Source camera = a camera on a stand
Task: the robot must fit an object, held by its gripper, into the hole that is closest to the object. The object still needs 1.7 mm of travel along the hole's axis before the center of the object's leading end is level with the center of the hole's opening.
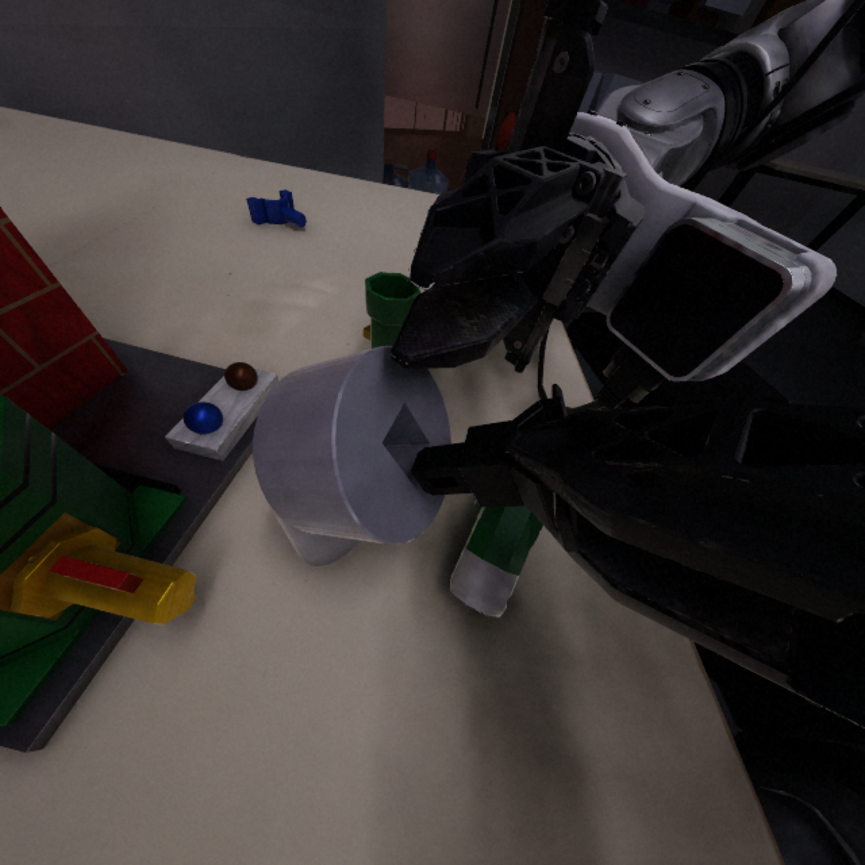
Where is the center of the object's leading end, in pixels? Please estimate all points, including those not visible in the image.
(420, 472)
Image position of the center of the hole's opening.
(408, 443)
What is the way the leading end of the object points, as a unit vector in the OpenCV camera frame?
[-0.88, 0.14, 0.45]
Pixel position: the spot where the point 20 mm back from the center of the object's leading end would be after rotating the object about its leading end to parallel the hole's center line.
(479, 472)
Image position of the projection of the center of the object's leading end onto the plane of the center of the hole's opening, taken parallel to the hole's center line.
(416, 472)
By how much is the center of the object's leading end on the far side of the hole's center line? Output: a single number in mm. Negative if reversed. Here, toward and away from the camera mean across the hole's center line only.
3.9
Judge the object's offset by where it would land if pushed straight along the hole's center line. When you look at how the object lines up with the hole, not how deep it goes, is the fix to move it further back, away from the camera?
No
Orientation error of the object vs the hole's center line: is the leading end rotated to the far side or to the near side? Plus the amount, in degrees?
3° to the near side
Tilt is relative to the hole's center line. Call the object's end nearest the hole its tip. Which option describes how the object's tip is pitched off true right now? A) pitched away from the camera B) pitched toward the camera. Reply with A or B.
B
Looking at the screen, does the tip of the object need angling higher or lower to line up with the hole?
Higher
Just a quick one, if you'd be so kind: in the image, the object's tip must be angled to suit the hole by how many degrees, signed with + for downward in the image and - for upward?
-4°
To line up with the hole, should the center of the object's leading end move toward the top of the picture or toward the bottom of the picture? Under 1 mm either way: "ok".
Up
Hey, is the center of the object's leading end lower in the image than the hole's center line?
Yes
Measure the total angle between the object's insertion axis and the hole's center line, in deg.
5
